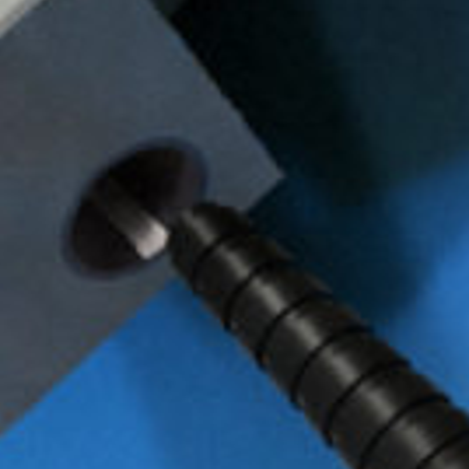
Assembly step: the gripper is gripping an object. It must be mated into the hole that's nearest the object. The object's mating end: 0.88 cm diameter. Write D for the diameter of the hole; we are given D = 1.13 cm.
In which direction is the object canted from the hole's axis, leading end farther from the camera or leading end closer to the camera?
Closer
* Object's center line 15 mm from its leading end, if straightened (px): [316, 355]
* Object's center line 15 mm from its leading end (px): [323, 359]
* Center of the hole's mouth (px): [135, 209]
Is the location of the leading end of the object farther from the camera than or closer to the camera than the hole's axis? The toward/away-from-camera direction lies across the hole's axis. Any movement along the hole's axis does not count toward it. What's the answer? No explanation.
Closer
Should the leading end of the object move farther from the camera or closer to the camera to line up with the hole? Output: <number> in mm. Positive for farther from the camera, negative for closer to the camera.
3
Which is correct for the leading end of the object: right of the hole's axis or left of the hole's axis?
Right
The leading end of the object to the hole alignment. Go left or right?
Left
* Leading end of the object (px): [192, 228]
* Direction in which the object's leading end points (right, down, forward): [-0.68, -0.66, 0.33]
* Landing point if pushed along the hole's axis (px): [141, 175]
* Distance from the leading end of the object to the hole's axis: 3 mm
